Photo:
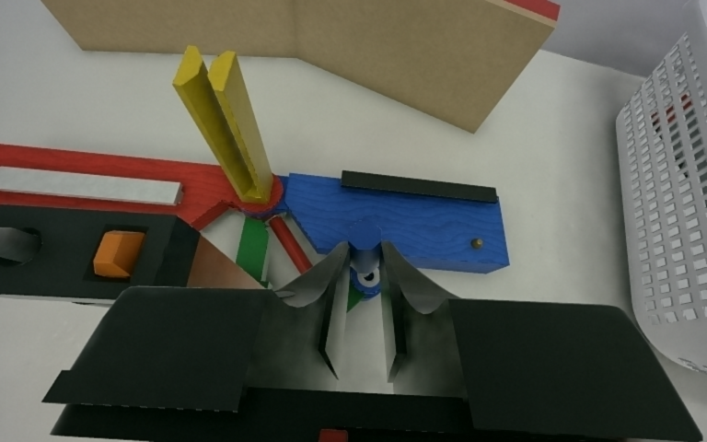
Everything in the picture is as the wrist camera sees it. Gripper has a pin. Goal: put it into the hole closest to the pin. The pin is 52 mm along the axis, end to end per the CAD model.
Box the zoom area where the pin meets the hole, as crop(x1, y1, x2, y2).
crop(320, 230, 420, 330)
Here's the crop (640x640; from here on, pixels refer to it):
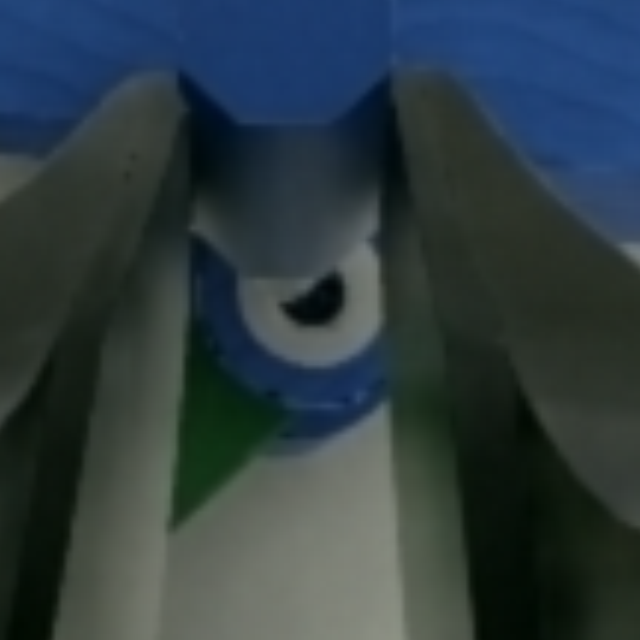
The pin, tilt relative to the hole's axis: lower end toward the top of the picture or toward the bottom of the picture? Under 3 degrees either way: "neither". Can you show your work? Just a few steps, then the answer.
Lower end at [285, 289]
50 mm back along its center line: [285, 45]
If it were straight, that would be at [386, 154]
The difference has a component of 111.4 px toward the top of the picture
At about 12.84 px/mm, that's 111.4 / 12.84 = 8.7 mm
Its tail end leans asin(8.7 / 50) = 10° that way, so its lower end points toward the bottom of the picture
Answer: Down
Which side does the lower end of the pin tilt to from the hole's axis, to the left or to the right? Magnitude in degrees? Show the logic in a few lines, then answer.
Lower end at [285, 289]
50 mm back along its center line: [285, 45]
If it were straight, that would be at [386, 154]
The difference has a component of 95.0 px to the left
At about 13.22 px/mm, that's 95.0 / 13.22 = 7.2 mm
Its tail end leans asin(7.2 / 50) = 8° that way, so its lower end points to the right
Answer: Right, 8 degrees
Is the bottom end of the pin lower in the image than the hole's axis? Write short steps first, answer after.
Lower end at [285, 289], hole at [312, 289]
Gap along the axis ≈ 11.5 mm
Pushed straight in, it lands at [268, 311]
Its miss has a component of 22.7 px toward the bottom of the picture
Scale that way ≈ 9.46 px/mm
Offset = 22.7 / 9.46 = 2.4 mm
Answer: Yes
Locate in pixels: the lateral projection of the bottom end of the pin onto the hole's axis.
[331, 266]
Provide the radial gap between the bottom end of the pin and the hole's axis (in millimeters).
5.3 mm
